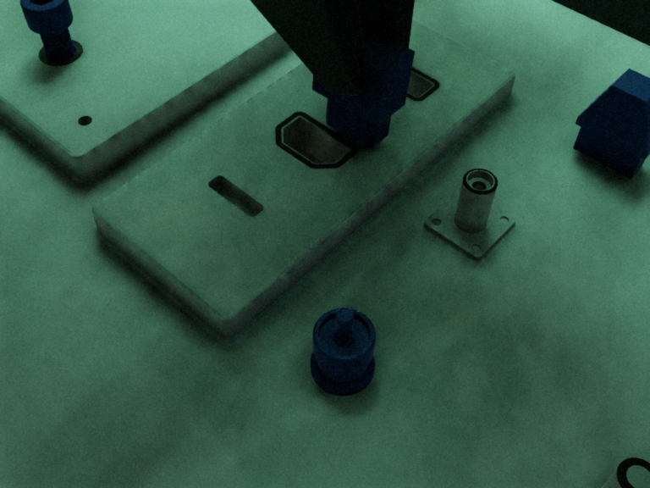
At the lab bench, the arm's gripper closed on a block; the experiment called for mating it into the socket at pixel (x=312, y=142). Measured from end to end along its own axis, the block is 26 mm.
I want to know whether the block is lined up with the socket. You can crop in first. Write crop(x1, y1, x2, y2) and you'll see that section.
crop(220, 0, 470, 250)
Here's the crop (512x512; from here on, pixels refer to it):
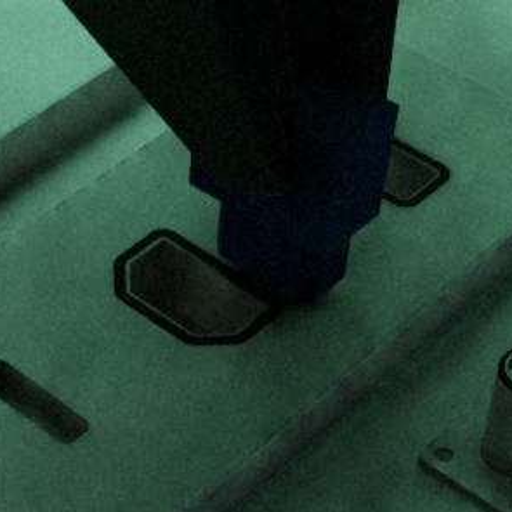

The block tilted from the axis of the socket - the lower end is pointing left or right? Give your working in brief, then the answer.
Lower end at (275, 262)
20 mm back along its center line: (292, 133)
If it were straight, that would be at (281, 139)
The difference has a component of 10.2 px right
At about 8.32 px/mm, that's 10.2 / 8.32 = 1.2 mm
Its top leans asin(1.2 / 20) = 3° that way, so its lower end points left
Final answer: left

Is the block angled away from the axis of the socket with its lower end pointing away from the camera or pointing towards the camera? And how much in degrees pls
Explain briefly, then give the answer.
If it were straight, the block would be seen about 47° from end-on
It's seen about 51° from end-on
Its top leans 51 - 47 = 4° away from the camera, so its lower end points towards the camera
Final answer: 4° towards

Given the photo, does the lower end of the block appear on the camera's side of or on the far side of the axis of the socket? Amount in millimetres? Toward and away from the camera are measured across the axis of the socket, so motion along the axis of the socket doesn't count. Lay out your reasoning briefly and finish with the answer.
Lower end at (275, 262), socket at (188, 291)
Gap along the axis ≈ 2.6 mm
Pushed straight in, it lands at (274, 276)
Its miss has a component of 17.1 px away from the camera
Scale that way ≈ 5.36 px/mm
Offset = 17.1 / 5.36 = 3.2 mm
Final answer: 3.2 mm to the far side
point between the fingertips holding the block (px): (303, 154)
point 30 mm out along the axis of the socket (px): (187, 102)
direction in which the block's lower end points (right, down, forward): [-0.07, 0.66, 0.75]
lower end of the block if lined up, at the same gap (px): (188, 277)
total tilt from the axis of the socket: 5°
